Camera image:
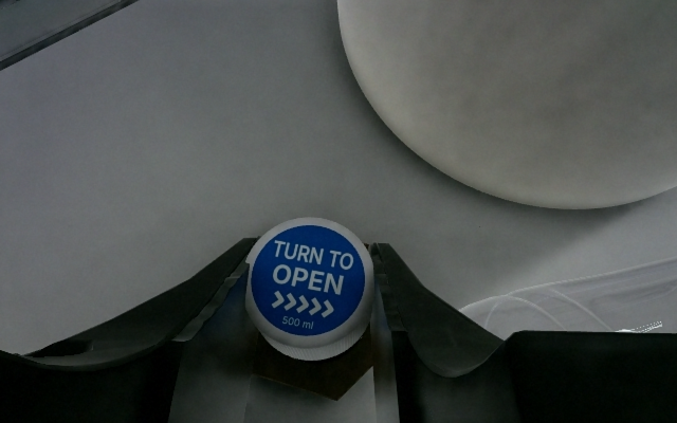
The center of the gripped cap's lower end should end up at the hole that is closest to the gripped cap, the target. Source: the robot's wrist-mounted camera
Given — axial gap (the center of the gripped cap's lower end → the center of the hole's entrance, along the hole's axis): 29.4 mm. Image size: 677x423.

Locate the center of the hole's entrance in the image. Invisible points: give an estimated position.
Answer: (316, 308)

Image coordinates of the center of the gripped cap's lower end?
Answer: (313, 298)

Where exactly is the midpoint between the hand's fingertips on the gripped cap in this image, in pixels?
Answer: (314, 235)

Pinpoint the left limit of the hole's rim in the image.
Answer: (263, 308)

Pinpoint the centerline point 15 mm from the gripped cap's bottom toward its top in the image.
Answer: (308, 282)

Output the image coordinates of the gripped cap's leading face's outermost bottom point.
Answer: (311, 360)

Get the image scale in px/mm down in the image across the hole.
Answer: 3.4

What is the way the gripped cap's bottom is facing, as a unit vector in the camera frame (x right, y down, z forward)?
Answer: [0.02, 0.38, 0.93]

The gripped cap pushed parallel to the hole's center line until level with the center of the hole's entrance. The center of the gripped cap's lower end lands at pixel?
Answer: (316, 309)

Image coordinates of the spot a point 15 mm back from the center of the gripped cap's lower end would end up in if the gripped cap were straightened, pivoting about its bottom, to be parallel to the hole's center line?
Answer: (310, 290)

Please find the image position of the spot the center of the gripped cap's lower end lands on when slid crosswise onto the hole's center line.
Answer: (312, 296)

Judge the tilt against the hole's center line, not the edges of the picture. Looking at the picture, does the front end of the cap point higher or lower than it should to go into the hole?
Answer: lower

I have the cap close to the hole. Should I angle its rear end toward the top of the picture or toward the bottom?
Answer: Bottom

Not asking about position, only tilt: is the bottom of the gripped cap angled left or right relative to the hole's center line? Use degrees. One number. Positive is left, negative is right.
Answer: -2

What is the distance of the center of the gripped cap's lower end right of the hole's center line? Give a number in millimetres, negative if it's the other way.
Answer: 0.1

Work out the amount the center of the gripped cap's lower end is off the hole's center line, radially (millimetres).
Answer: 0.4 mm

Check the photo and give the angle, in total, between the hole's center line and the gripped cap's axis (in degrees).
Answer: 7°
